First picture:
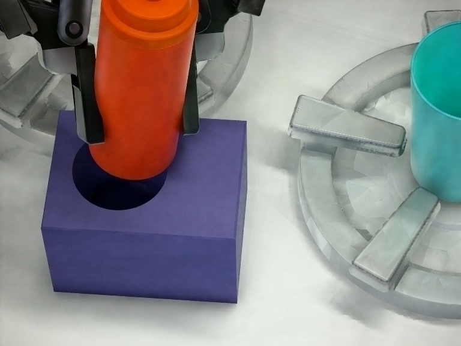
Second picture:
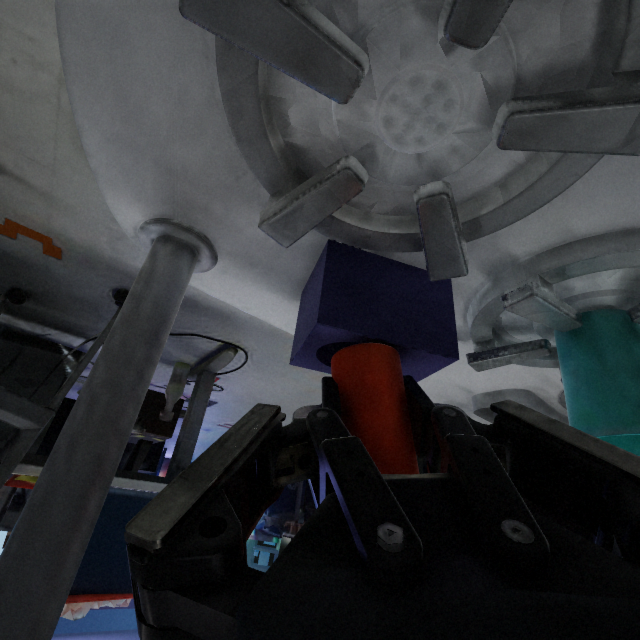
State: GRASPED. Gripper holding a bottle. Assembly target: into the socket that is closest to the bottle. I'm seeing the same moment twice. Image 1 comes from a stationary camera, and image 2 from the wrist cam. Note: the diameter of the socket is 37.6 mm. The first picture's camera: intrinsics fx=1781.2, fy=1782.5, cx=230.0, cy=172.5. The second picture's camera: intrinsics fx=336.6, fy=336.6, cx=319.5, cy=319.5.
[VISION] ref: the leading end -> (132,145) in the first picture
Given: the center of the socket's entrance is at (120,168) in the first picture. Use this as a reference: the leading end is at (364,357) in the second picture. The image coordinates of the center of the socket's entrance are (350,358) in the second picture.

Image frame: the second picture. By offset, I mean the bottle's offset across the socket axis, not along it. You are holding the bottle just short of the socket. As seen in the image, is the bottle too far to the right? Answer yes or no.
Yes

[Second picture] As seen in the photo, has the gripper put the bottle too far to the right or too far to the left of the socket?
It has put it too far to the right.

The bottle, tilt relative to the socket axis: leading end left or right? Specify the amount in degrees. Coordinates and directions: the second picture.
left, 8.3 deg

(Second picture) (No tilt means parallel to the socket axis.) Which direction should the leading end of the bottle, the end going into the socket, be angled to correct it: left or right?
right

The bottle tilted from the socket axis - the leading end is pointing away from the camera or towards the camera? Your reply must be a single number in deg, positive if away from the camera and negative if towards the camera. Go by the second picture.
+1.0

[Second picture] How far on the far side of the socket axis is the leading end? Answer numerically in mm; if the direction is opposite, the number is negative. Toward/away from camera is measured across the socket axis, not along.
-7

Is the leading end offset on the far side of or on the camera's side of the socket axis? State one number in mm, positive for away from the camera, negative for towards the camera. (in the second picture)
-7
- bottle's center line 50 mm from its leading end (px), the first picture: (142,66)
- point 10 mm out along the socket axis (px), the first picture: (118,155)
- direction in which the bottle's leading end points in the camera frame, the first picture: [-0.12, 0.58, 0.81]
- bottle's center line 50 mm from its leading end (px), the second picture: (376,462)
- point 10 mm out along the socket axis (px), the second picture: (349,375)
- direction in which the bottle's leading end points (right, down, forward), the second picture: [-0.03, -0.85, 0.53]
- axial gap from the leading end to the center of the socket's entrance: 3 mm
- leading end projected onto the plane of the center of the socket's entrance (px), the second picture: (364,353)
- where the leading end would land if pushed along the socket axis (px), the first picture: (132,149)

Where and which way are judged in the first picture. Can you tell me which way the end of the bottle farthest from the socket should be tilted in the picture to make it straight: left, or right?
Left

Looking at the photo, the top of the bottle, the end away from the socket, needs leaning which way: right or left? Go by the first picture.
left
